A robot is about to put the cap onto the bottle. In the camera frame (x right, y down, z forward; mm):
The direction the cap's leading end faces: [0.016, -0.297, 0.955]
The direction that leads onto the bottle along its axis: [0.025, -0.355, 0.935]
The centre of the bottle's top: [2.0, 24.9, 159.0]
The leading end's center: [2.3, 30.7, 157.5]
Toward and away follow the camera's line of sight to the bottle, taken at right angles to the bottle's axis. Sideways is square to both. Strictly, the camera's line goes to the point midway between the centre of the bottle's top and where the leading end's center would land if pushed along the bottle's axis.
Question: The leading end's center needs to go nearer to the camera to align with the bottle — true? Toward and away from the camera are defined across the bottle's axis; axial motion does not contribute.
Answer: yes
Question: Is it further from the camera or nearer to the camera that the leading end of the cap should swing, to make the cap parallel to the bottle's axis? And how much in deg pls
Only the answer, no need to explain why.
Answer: 3.5 degrees nearer
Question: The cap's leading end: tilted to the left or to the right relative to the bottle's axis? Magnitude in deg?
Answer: 0.5 degrees left
